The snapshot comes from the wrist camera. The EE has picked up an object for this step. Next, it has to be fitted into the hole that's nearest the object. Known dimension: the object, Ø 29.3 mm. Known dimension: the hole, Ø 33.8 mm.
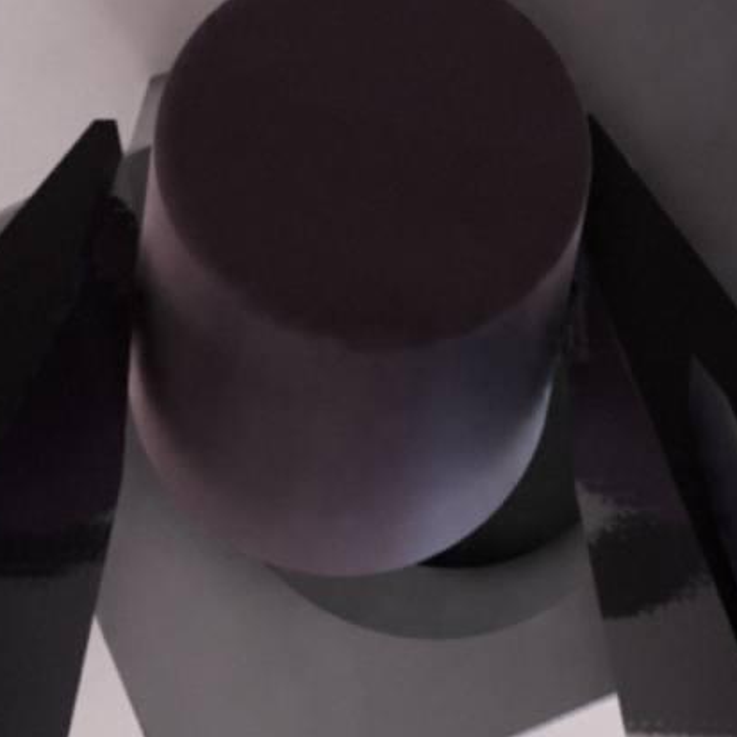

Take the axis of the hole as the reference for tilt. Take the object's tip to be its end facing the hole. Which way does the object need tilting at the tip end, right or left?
Right
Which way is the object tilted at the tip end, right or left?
Left
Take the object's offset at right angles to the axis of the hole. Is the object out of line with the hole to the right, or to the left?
left
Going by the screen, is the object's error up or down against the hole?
The error is up on the screen.
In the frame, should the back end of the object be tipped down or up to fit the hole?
down
